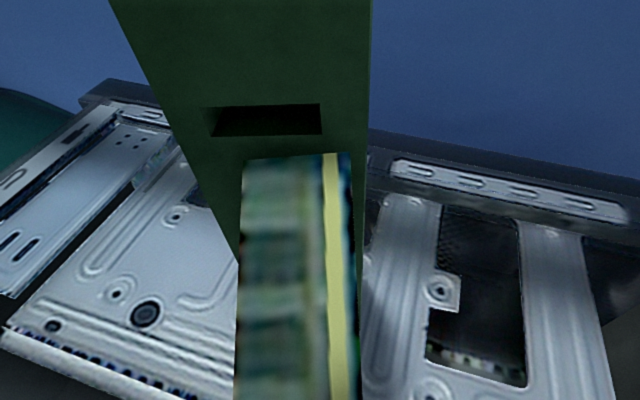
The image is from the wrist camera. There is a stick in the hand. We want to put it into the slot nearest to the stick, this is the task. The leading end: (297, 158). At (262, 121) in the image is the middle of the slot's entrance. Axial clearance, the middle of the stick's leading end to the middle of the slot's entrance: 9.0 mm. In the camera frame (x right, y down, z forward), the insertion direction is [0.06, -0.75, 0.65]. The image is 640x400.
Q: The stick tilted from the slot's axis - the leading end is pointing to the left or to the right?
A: left
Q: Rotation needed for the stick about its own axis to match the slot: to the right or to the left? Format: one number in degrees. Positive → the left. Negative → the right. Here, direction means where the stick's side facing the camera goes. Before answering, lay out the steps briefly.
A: Across its leading end, its midline runs from (245, 162) to (350, 155)
Matched to the slot, that would run from (245, 161) to (350, 155)
So it's rolled about 2° to the left
Answer: -2
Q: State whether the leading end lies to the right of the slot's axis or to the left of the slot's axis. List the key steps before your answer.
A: Leading end at (297, 158), slot at (262, 121)
Gap along the axis ≈ 9.0 mm
Pushed straight in, it lands at (302, 124)
Its miss has a component of 39.9 px to the right
Scale that way ≈ 5.69 px/mm
Offset = 39.9 / 5.69 = 7.0 mm
Answer: right
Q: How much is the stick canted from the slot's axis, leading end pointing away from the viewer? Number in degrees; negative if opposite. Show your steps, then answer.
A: If it were straight, the stick would be seen about 43° from end-on
It's seen about 67° from end-on
Its rear end leans 67 - 43 = 24° away from the viewer, so its leading end points toward the viewer
Answer: -24
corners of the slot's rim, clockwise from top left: (198, 107), (319, 103), (322, 134), (210, 137)
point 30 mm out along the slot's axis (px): (220, 271)
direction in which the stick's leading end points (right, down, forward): [-0.03, -0.96, 0.27]
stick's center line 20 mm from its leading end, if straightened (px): (280, 269)
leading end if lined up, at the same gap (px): (252, 155)
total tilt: 26°
